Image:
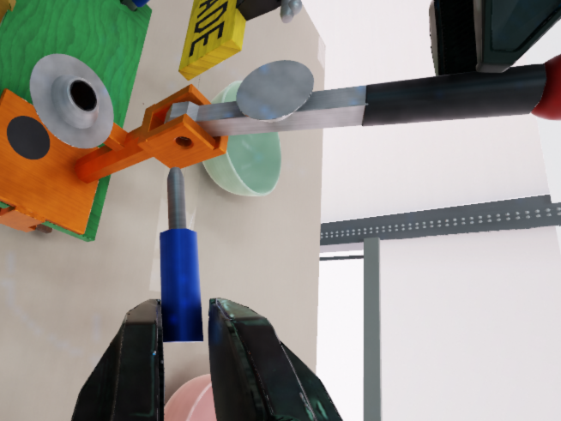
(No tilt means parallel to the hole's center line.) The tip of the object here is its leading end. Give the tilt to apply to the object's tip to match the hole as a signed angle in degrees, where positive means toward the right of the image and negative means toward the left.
+12.2°

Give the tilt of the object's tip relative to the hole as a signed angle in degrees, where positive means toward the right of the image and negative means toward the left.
-12.2°

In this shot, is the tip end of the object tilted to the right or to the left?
It's tilted to the left.

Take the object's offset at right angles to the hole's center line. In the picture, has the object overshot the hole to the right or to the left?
It has overshot to the left.

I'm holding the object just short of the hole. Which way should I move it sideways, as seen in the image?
Right.

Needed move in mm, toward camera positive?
-8.2 mm

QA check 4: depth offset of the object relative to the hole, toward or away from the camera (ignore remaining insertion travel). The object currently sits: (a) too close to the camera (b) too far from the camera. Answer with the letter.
a

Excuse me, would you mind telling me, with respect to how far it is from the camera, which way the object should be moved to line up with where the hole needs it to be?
Farther from the camera
